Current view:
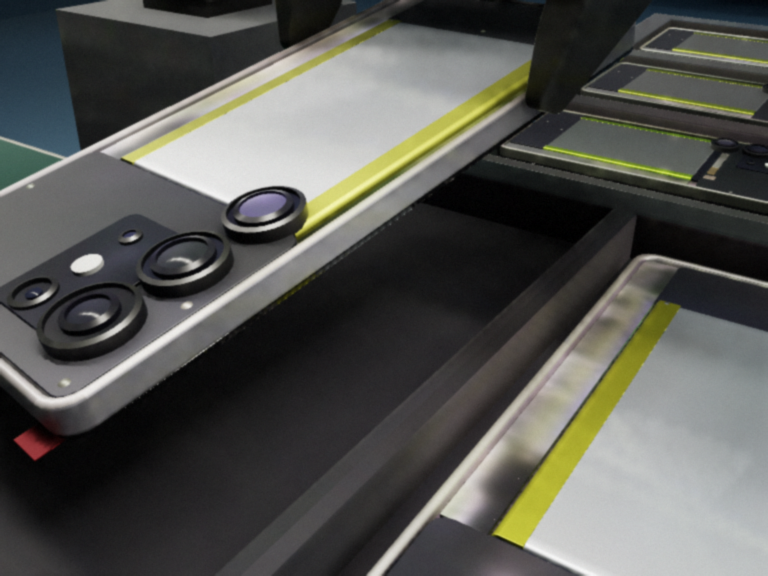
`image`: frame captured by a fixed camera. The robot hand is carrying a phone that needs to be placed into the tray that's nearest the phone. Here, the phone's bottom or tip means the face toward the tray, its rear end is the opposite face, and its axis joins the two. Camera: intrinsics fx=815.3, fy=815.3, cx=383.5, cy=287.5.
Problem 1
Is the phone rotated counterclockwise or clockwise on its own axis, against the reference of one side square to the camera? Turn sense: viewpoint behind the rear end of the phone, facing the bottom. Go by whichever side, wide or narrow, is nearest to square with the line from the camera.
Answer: Counterclockwise
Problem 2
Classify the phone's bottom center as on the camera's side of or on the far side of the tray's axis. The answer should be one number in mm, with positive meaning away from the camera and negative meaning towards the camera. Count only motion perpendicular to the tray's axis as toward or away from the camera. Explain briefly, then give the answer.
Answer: Bottom at [297, 157], tray at [281, 288]
Gap along the axis ≈ 26.2 mm
Pushed straight in, it lands at [302, 260]
Its miss has a component of 26.9 px away from the camera
Scale that way ≈ 1.98 px/mm
Offset = 26.9 / 1.98 = 13.6 mm
Answer: 13.6
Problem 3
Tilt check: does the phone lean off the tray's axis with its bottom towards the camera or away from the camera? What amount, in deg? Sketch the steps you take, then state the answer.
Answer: If it were straight, the phone would be seen about 70° from end-on
It's seen about 64° from end-on
Its rear end leans 70 - 64 = 6° towards the camera, so its bottom points away from the camera
Answer: Away, 6°
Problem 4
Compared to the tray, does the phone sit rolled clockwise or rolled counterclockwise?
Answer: Clockwise
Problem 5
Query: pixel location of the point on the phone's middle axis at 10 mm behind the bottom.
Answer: [288, 117]
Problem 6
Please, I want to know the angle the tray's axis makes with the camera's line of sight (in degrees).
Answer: 61°
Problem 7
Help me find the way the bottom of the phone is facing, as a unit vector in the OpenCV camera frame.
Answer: [0.15, 0.79, 0.59]
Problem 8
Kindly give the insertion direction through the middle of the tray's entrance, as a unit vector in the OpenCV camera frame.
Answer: [-0.01, 0.88, 0.48]
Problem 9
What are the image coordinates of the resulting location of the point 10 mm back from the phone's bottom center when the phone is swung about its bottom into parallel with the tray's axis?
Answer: [295, 114]
